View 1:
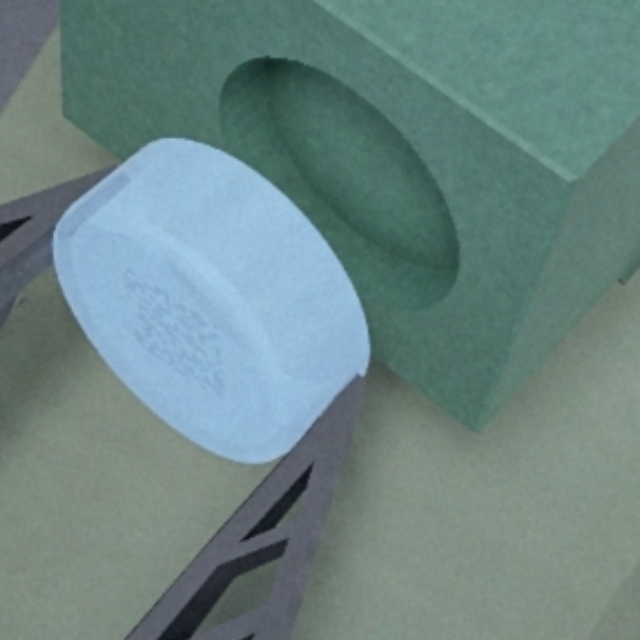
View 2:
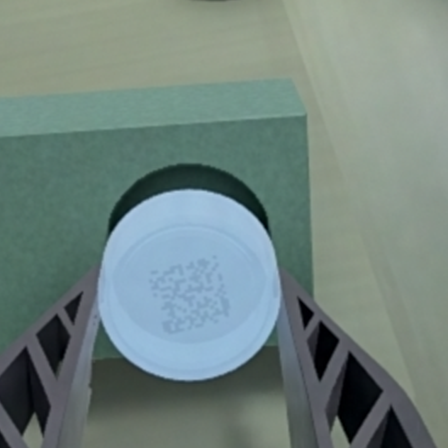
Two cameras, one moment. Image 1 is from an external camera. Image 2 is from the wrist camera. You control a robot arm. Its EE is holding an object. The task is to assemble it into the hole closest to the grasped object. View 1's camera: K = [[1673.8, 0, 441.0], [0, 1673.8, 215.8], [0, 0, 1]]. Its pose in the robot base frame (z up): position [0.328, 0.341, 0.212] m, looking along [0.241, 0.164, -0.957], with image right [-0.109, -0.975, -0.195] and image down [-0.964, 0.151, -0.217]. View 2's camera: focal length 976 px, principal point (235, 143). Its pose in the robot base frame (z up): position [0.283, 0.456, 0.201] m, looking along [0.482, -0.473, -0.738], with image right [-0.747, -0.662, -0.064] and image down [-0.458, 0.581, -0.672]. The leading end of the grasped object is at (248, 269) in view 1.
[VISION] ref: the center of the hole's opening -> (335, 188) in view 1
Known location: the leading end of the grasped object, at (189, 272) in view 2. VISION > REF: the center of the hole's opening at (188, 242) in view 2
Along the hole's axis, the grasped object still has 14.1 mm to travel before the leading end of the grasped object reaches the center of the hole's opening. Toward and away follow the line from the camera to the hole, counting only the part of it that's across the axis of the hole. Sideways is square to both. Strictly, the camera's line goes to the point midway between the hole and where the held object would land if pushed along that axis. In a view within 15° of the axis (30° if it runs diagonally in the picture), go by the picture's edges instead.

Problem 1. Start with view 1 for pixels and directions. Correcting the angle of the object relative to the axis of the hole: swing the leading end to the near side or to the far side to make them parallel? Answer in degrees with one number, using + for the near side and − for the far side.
1
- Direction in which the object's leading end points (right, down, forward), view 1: [0.61, -0.57, 0.55]
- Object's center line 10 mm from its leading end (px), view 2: (189, 294)
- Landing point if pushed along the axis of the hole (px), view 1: (335, 190)
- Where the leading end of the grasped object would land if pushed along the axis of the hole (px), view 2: (189, 243)
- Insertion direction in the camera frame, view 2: [-0.05, -0.29, 0.96]
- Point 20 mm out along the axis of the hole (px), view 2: (189, 285)
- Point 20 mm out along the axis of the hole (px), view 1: (208, 303)
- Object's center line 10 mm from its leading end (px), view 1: (180, 328)
